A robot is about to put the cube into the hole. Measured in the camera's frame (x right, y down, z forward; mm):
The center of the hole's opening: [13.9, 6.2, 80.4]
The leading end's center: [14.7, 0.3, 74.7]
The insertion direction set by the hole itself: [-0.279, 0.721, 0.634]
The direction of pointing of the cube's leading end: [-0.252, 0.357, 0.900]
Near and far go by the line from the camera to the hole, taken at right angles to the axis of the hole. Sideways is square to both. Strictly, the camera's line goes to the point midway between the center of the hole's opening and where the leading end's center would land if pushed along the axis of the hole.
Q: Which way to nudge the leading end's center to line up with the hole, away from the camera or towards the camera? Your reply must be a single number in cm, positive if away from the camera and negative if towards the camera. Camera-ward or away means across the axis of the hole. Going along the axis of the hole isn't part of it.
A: 0.11
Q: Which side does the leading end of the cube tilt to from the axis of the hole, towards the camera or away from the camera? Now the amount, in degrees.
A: 24° away
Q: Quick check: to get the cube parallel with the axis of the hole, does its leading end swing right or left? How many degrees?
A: 12° right
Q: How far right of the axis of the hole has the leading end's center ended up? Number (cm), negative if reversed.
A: -0.11
